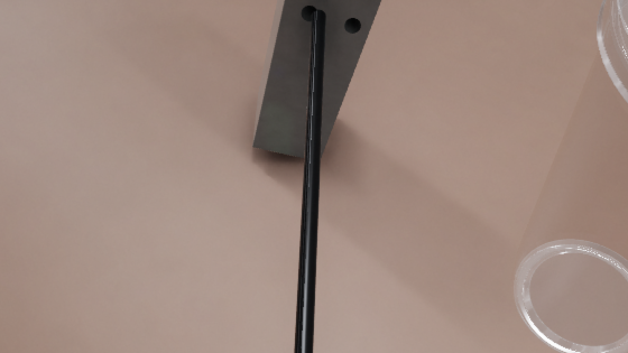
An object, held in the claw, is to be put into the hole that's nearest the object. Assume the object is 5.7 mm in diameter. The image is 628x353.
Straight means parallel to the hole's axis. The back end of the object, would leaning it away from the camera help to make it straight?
No
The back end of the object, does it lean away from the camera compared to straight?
Yes
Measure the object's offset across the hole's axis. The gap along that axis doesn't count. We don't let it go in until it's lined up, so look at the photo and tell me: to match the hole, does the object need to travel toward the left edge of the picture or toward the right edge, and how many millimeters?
Toward the left edge, 3.7 mm
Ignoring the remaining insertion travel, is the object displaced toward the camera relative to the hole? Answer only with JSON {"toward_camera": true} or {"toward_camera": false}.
{"toward_camera": true}
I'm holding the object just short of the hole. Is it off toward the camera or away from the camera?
It's off toward the camera.
